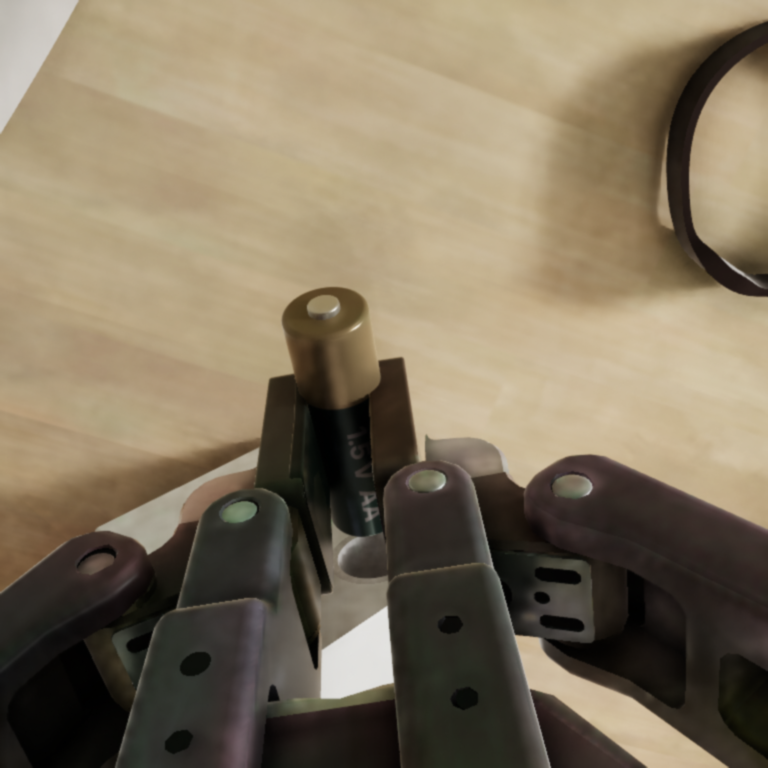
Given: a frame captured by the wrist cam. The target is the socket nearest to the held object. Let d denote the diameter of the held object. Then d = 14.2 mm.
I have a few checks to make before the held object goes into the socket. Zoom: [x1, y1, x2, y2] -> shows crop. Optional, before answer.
[120, 220, 550, 650]
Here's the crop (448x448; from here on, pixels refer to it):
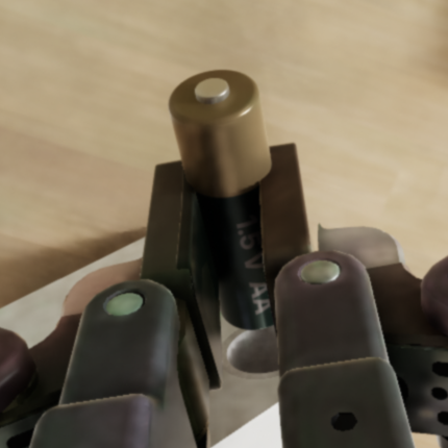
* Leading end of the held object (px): (257, 304)
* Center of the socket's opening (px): (267, 347)
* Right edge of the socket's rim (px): (307, 338)
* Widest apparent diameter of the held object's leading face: 75 px
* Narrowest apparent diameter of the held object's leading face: 57 px
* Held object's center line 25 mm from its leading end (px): (237, 208)
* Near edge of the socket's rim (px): (272, 371)
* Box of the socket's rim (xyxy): [226, 323, 307, 373]
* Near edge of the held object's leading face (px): (263, 333)
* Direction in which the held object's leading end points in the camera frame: [0.12, 0.75, 0.65]
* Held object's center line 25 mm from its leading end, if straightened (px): (232, 185)
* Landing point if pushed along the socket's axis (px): (266, 347)
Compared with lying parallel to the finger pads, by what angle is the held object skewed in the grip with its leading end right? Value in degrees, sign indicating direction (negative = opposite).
-1
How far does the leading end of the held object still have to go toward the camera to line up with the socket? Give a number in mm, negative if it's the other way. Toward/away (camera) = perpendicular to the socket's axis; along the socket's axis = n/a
0.2
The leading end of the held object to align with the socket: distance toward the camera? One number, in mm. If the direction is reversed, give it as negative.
0.2
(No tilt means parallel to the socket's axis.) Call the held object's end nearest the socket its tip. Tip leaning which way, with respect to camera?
Away from the camera.
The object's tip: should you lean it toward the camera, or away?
toward
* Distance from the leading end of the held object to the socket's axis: 0.3 mm
